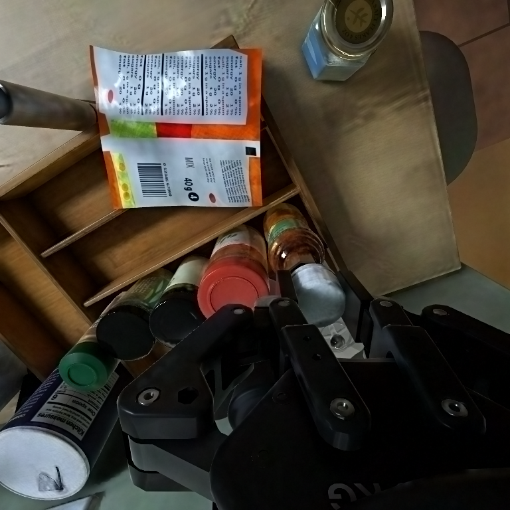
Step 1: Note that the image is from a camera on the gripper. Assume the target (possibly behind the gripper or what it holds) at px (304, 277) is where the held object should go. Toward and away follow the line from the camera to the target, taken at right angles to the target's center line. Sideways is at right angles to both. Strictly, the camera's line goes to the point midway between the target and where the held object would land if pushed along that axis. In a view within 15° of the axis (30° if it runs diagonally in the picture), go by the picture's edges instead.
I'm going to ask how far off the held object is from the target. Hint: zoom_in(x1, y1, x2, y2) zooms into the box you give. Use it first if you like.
zoom_in(260, 220, 380, 340)
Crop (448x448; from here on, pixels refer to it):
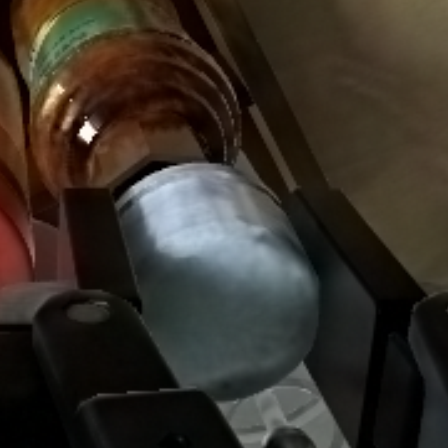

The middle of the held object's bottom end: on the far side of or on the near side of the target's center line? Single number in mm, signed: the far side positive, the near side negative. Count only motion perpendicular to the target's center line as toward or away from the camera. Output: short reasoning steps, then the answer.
Leading end at (194, 253), target at (167, 215)
Gap along the axis ≈ 25.0 mm
Pushed straight on, it lands at (168, 189)
Its miss has a component of 24.5 px to the near side
Scale that way ≈ 5.32 px/mm
Offset = 24.5 / 5.32 = 4.6 mm
Answer: -4.6

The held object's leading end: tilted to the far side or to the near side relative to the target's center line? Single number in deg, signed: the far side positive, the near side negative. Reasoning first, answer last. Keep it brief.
Leading end at (194, 253)
20 mm back along its center line: (220, 317)
If it were straight, that would be at (221, 319)
The difference has a component of 1.5 px to the near side
At about 6.56 px/mm, that's 1.5 / 6.56 = 0.2 mm
Its back end leans asin(0.2 / 20) = 1° that way, so its leading end points to the far side
Answer: +1
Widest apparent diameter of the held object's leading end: 199 px
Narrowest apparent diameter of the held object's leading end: 176 px
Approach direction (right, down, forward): [0.00, -0.34, 0.94]
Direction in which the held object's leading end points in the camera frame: [0.00, -0.33, 0.95]
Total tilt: 1°
